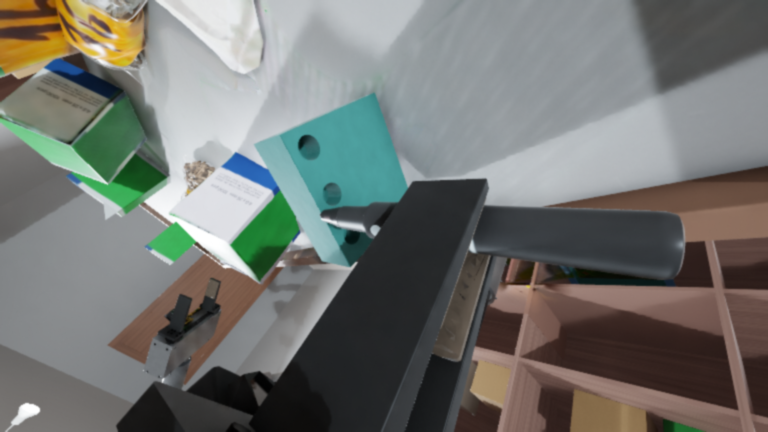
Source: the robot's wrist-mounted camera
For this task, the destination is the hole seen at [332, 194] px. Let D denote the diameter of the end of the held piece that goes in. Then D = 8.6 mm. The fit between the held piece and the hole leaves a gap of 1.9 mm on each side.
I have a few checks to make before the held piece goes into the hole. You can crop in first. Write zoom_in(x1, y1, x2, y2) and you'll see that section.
zoom_in(270, 150, 400, 280)
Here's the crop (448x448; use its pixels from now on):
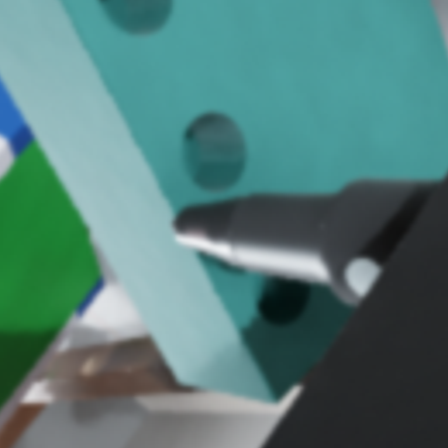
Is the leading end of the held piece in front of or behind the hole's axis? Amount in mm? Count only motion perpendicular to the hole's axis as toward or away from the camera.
In front, 8.0 mm
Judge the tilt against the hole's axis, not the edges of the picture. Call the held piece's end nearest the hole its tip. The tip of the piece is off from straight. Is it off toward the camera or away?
toward
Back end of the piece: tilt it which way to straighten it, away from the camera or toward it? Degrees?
Toward the camera, 4°
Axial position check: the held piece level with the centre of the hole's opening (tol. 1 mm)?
Yes
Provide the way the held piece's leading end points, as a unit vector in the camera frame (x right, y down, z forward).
[-0.79, -0.06, 0.61]
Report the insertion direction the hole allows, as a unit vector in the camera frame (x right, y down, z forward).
[-0.75, -0.02, 0.66]
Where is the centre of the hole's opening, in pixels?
(215, 152)
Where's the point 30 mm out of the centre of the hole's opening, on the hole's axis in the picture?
(357, 145)
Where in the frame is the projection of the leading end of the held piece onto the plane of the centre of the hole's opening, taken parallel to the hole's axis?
(173, 224)
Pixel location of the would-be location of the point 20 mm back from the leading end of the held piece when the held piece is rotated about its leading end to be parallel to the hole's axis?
(264, 228)
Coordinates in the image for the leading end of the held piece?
(175, 224)
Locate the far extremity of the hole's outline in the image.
(246, 153)
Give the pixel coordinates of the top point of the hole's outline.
(214, 111)
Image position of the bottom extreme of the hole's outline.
(216, 192)
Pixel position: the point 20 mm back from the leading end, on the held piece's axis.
(271, 233)
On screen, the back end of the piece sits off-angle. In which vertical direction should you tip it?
Up
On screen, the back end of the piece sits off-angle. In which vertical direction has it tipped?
Down
